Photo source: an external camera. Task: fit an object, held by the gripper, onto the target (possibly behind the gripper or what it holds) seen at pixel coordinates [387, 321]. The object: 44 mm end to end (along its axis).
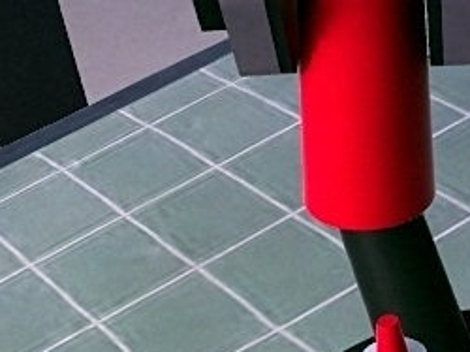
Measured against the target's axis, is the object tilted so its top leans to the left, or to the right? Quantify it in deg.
5° right

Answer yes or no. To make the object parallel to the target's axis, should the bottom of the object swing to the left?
No

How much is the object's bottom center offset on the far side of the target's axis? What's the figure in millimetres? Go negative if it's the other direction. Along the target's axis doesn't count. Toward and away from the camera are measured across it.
0.0

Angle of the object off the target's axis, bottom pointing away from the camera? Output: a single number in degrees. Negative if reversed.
-1

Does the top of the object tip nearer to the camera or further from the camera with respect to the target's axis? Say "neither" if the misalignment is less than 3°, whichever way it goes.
neither

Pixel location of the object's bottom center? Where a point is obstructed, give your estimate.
(369, 195)

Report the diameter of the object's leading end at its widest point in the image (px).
132

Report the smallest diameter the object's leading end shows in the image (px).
68

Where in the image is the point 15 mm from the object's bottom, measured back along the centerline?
(364, 90)

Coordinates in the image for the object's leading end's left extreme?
(303, 202)

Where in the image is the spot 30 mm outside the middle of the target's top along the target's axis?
(361, 135)

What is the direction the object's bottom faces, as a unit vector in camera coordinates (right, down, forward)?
[0.14, 0.75, 0.65]

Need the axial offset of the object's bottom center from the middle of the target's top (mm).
21.1

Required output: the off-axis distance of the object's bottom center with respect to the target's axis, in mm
0.1
